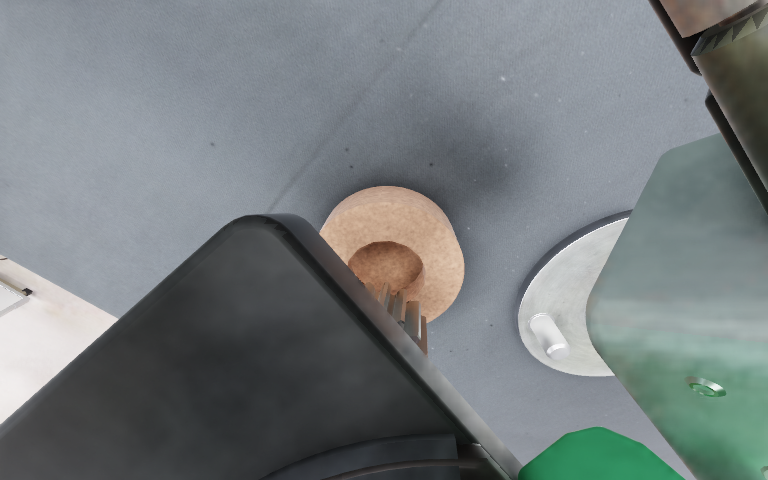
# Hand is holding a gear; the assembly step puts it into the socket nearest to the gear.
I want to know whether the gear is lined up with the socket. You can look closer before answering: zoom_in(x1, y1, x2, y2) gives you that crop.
zoom_in(280, 210, 500, 430)
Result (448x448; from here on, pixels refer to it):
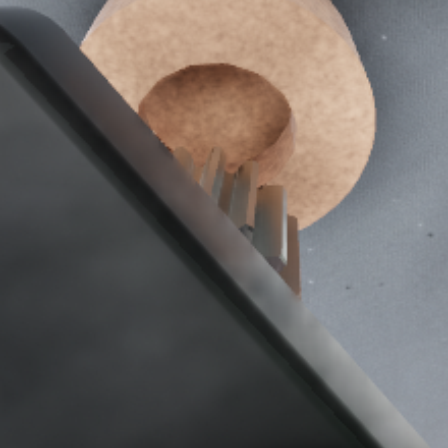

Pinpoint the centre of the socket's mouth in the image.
[215, 134]

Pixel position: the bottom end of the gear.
[205, 228]

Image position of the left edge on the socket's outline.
[134, 127]

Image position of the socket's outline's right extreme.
[296, 141]

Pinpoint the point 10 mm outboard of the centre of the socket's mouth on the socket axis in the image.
[213, 156]

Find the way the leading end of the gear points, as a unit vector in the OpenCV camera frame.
[0.12, -0.29, 0.95]

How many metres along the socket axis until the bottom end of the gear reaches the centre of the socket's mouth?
0.031 m

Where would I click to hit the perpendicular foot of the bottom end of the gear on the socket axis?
[209, 214]

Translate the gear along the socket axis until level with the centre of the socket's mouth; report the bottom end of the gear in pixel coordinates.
[212, 146]

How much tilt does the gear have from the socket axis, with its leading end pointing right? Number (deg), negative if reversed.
5

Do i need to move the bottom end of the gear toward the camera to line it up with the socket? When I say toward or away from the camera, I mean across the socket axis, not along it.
Yes

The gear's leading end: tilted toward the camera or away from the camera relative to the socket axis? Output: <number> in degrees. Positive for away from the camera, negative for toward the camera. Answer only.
10

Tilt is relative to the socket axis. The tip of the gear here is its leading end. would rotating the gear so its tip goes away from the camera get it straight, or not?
no
